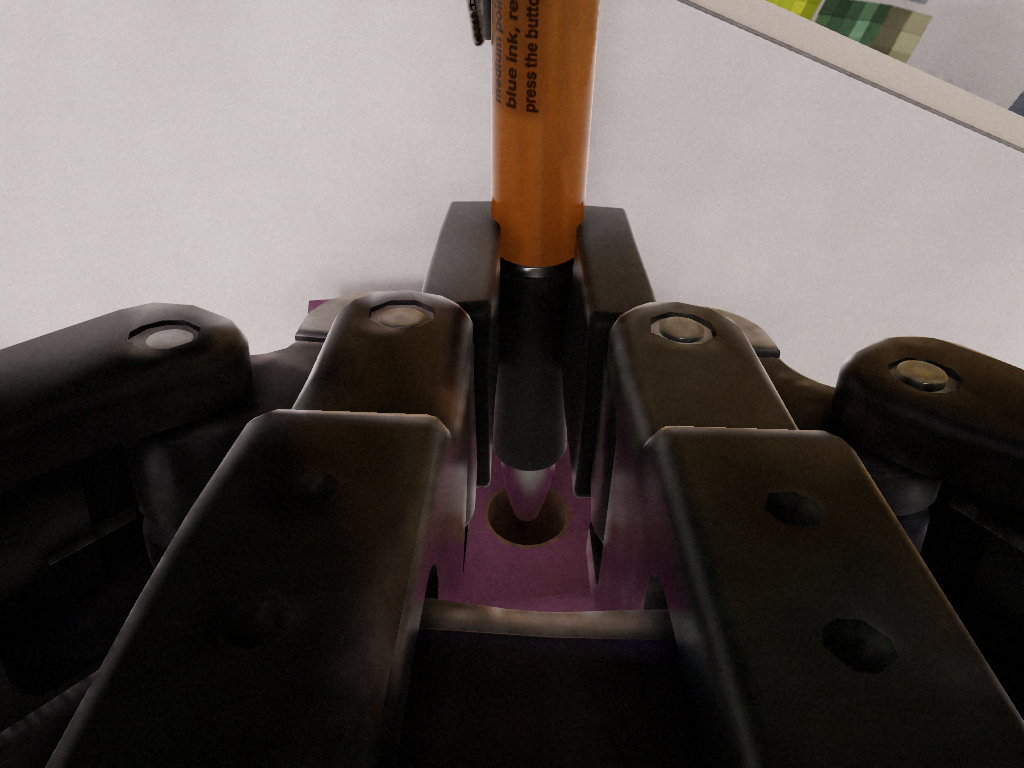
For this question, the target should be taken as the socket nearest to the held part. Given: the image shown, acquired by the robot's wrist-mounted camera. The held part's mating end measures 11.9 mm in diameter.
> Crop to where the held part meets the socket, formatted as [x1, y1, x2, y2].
[340, 270, 740, 670]
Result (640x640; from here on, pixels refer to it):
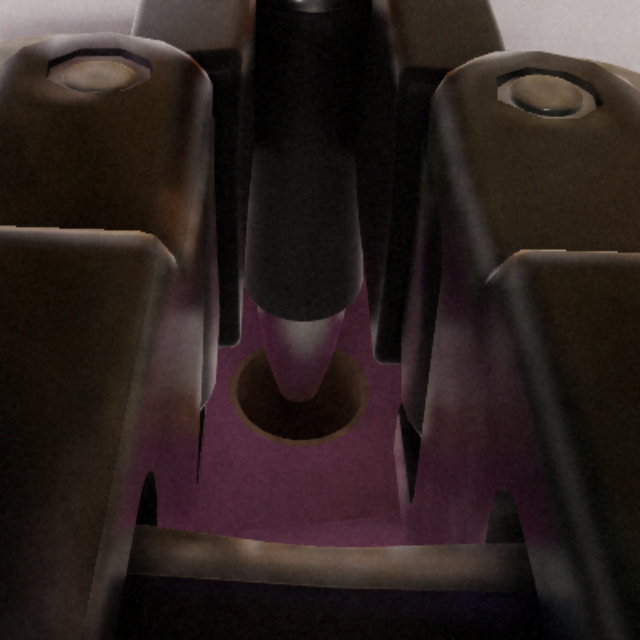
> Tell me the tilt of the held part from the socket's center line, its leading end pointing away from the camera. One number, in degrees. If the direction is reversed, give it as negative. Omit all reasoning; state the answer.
0.4
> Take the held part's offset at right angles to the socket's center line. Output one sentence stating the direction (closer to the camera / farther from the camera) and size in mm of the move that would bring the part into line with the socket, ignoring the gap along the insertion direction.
Move it 3.8 mm farther from the camera.
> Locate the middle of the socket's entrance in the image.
[299, 389]
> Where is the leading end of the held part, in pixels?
[298, 390]
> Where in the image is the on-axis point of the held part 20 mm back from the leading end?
[303, 257]
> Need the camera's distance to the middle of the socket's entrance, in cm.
14.9 cm
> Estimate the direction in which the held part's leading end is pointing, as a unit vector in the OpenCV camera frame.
[-0.01, 0.76, 0.65]
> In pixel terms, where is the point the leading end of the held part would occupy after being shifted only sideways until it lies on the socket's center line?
[300, 364]
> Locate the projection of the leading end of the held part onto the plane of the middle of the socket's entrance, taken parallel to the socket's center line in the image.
[297, 416]
